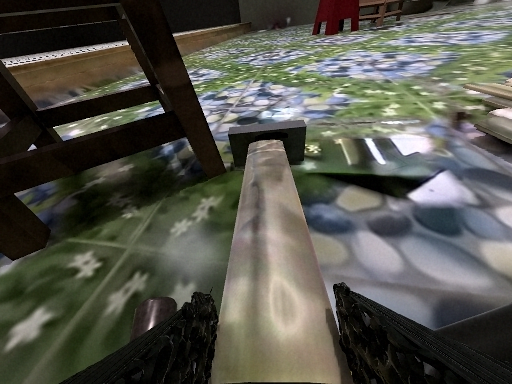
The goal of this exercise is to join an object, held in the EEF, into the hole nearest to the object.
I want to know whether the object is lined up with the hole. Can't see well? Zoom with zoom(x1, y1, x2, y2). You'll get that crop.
zoom(190, 110, 350, 270)
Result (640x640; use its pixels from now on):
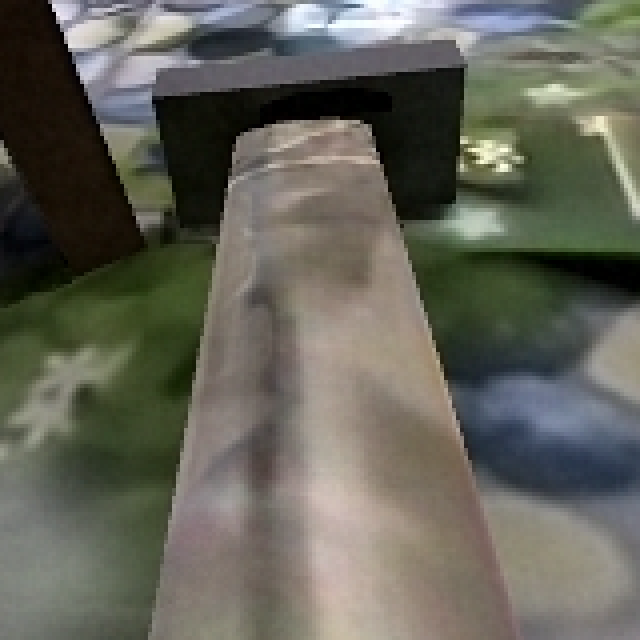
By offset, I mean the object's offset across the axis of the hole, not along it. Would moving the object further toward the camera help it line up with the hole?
Yes
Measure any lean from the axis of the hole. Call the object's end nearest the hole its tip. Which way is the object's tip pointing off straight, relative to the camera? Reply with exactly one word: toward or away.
away
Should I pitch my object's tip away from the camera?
No.
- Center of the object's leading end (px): [302, 133]
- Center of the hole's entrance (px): [324, 104]
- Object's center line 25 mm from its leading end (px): [303, 156]
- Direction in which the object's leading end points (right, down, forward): [0.03, -0.53, 0.85]
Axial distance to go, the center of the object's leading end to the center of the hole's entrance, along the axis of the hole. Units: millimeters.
Hard to tell from this far: about 3 to 31 mm. A closer look would help.
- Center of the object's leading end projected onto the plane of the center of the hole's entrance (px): [301, 121]
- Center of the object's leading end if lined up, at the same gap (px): [325, 116]
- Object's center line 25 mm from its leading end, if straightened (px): [305, 170]
